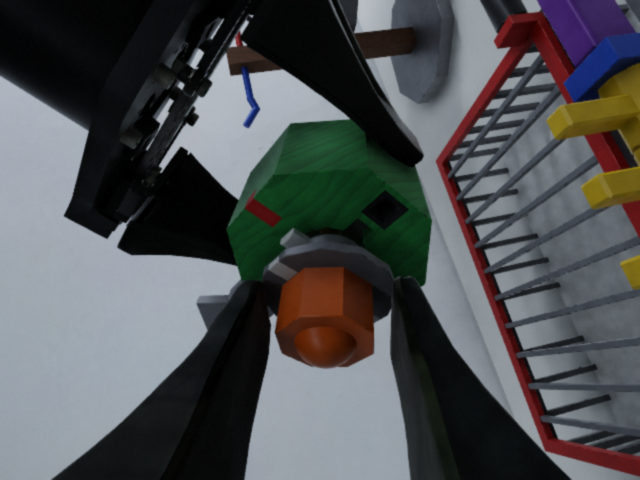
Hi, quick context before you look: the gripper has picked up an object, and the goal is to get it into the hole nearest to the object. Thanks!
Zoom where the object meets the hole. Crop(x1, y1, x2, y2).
crop(170, 160, 460, 450)
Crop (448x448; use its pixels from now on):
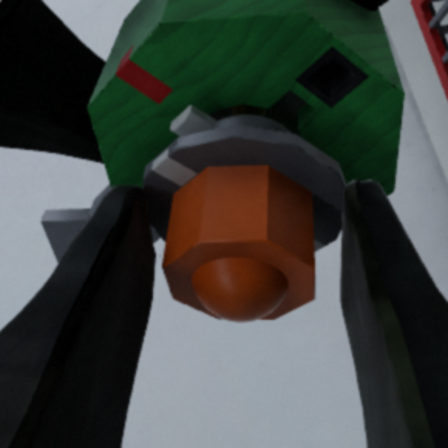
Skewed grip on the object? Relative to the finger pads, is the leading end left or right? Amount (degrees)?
right, 1 degree
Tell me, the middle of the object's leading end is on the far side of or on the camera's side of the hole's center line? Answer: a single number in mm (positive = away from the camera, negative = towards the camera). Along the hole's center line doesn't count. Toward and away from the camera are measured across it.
-3
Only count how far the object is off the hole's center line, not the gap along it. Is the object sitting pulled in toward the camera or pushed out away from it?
Pulled in toward the camera, 3 mm.
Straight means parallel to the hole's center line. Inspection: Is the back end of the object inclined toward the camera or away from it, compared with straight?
The back end is inclined 7° away from the camera.
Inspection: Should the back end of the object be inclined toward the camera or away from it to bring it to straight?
The back end should be inclined 7° toward the camera.
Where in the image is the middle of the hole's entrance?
(246, 151)
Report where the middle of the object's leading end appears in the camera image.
(247, 150)
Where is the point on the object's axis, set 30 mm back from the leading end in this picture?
(240, 274)
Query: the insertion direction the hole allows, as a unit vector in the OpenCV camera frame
[0.05, -0.61, 0.79]
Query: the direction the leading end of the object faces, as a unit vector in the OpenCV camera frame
[0.06, -0.70, 0.71]
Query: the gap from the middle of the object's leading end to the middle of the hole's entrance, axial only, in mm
4 mm
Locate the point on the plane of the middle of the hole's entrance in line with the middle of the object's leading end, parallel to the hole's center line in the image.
(248, 139)
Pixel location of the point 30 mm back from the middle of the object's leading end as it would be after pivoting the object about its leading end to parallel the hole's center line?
(242, 261)
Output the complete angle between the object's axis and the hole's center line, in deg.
7 degrees
